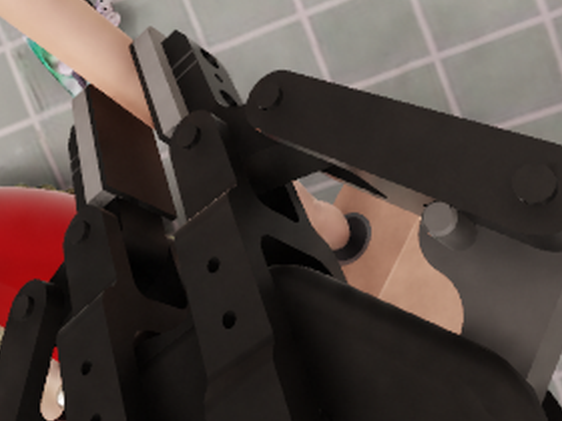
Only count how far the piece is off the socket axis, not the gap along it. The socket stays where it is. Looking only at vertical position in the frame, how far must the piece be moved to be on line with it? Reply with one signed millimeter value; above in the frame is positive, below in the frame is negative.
+1.2 mm

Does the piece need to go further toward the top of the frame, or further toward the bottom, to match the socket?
Further toward the top
